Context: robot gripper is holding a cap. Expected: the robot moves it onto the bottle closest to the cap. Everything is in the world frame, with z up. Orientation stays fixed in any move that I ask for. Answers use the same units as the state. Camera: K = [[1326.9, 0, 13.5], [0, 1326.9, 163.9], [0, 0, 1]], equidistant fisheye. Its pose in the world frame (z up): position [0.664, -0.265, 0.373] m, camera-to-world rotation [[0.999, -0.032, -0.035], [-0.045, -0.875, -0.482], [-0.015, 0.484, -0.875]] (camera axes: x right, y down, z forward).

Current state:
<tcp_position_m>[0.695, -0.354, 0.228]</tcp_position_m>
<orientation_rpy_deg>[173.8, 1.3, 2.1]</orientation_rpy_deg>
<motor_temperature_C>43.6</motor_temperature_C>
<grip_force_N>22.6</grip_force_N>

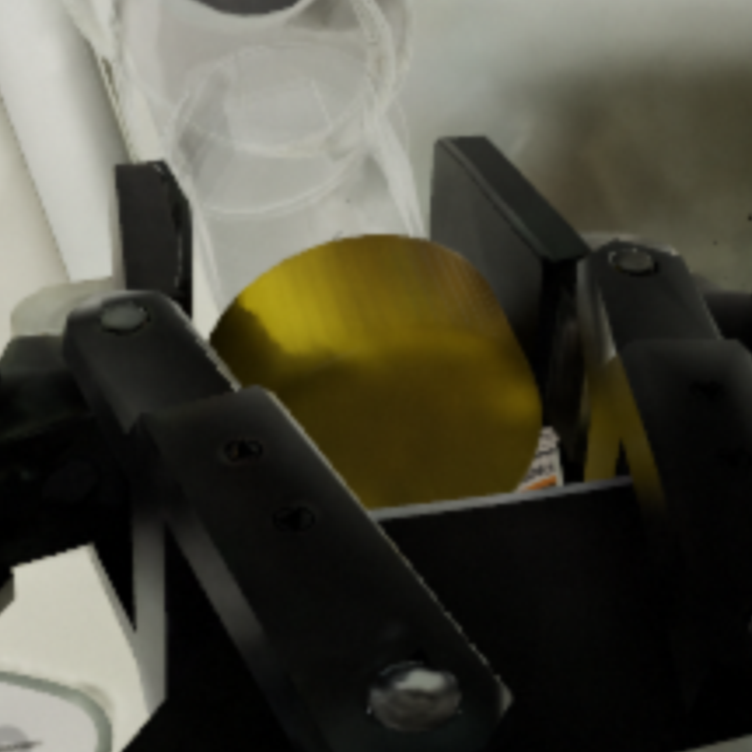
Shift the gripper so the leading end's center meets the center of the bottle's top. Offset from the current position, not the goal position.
[-0.002, 0.006, -0.017]

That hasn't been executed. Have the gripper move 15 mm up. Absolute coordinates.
[0.695, -0.354, 0.243]
